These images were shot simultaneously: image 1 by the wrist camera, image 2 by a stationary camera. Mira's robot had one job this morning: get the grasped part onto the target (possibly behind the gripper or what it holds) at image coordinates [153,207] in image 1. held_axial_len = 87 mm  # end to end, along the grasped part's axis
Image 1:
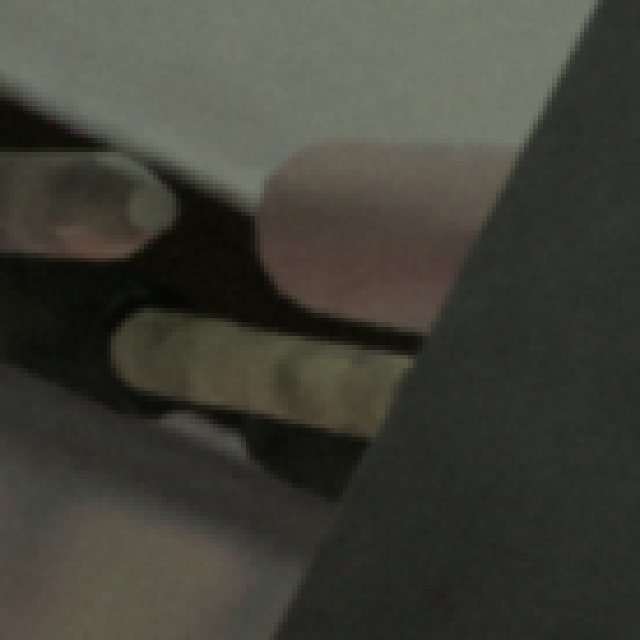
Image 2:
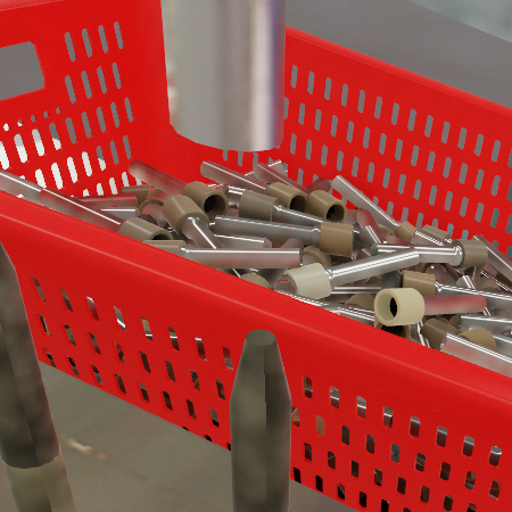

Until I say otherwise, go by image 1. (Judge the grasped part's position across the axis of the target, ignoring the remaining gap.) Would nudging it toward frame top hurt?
No
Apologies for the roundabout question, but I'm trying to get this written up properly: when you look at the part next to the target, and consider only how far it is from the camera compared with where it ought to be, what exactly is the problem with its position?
It's too far from the camera
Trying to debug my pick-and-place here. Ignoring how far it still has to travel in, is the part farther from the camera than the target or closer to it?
Farther
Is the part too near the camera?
No
